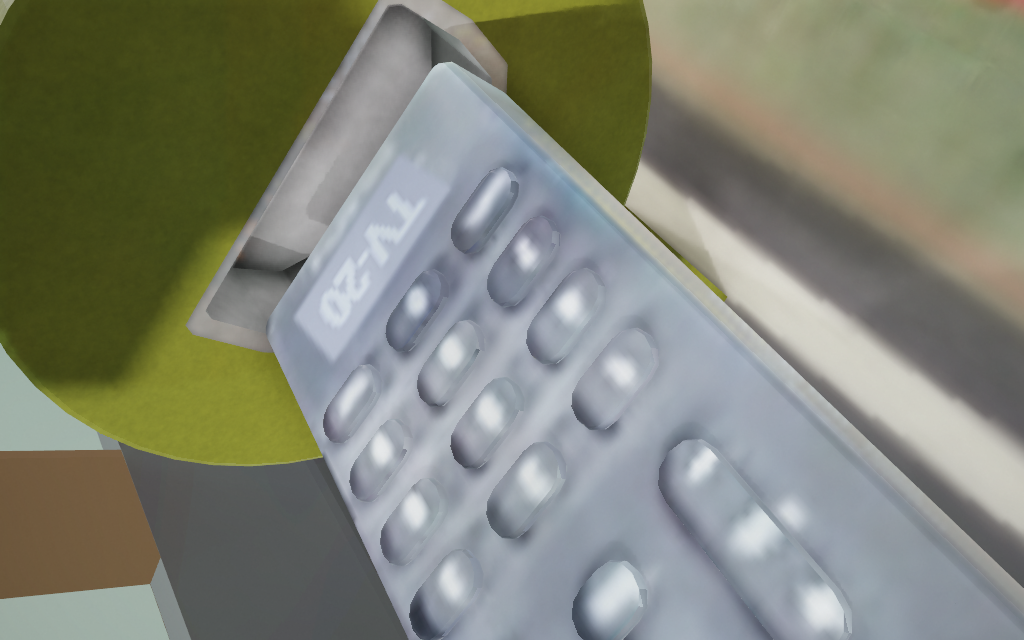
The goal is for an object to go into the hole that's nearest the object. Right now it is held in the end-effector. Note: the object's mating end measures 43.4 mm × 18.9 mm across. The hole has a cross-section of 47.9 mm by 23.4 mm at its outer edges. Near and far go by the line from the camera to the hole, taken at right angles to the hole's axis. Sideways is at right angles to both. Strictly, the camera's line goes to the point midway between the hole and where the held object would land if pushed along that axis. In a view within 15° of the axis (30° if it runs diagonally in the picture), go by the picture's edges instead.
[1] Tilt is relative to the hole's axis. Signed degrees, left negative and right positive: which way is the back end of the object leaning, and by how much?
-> -4°
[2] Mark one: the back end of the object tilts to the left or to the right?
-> left
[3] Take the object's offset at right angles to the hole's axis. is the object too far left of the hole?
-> no
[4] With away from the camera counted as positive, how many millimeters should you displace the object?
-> -2 mm
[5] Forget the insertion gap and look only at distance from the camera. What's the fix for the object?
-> Move it toward the camera.
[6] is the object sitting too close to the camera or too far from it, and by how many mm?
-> too far from the camera, 2 mm
